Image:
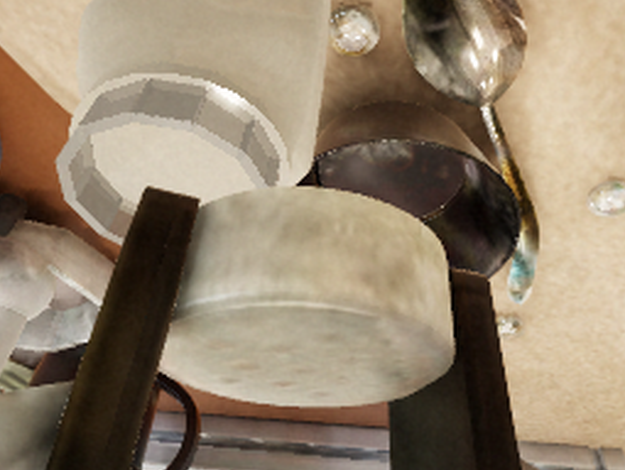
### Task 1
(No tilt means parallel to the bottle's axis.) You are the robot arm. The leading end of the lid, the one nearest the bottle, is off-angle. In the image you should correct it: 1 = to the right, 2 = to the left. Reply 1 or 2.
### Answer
1
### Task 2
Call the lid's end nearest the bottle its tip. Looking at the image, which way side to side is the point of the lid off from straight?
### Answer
Left
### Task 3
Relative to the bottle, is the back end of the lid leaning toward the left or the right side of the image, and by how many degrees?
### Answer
Toward the right side, 3 degrees
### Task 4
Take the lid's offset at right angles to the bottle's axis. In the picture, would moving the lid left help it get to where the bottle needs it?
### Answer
Yes
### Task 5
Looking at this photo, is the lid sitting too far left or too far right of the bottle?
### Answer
It's sitting too far right.
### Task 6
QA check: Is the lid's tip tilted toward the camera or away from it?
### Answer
The tip is tilted 9° toward the camera.
